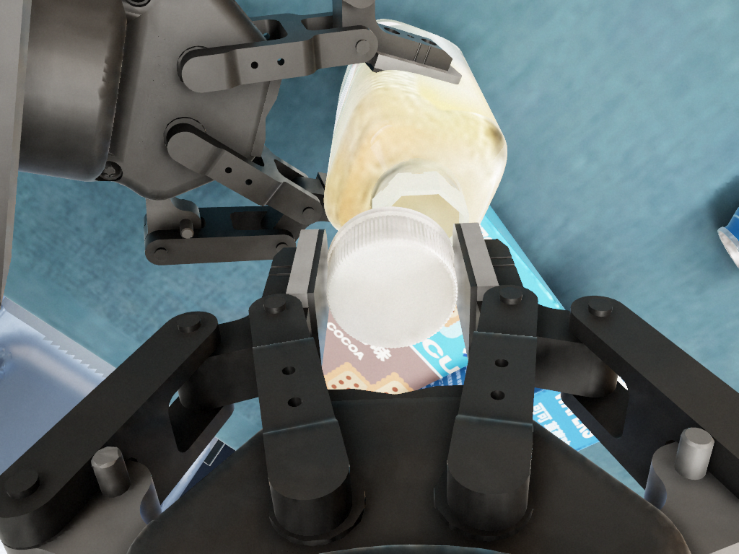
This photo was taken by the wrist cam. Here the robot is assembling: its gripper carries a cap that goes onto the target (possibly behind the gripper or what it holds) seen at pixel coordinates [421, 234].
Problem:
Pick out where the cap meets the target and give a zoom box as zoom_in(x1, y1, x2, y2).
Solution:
zoom_in(210, 150, 460, 400)
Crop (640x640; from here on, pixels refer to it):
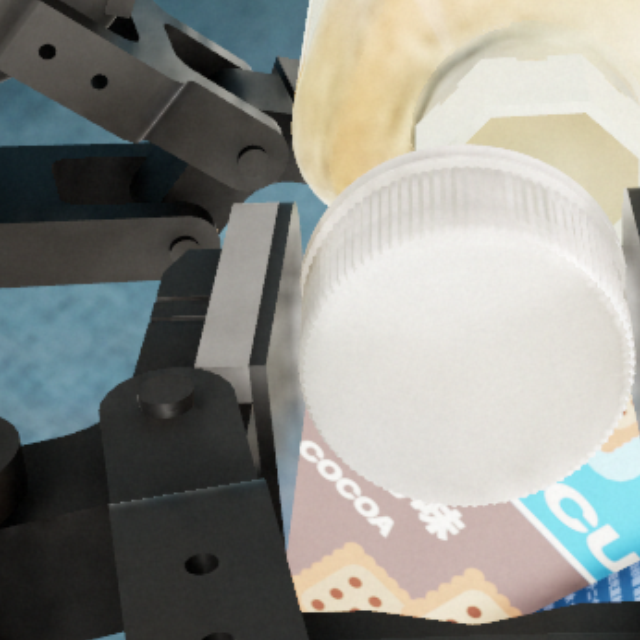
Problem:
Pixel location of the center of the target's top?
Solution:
(542, 215)
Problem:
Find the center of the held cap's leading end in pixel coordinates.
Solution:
(462, 290)
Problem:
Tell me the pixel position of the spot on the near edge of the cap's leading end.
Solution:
(445, 143)
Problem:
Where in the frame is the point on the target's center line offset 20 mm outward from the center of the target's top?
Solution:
(554, 298)
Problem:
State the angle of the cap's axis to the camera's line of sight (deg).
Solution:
30
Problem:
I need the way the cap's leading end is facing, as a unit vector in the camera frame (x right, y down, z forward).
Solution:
[0.00, -0.52, 0.85]
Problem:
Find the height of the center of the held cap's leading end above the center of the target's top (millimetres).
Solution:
14.2
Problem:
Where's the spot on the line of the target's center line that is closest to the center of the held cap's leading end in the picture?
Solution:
(550, 273)
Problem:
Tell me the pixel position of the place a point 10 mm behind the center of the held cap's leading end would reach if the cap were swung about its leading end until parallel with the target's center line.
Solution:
(465, 336)
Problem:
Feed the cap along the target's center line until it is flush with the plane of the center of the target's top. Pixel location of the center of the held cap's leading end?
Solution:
(459, 232)
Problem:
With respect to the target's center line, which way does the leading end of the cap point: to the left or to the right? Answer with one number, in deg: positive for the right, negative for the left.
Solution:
0
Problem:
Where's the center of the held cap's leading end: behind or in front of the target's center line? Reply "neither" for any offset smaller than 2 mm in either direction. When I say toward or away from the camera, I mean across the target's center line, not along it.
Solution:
neither
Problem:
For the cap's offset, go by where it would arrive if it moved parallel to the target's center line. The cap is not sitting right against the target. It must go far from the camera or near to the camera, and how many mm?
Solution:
Near to the camera, by 1.1 mm.
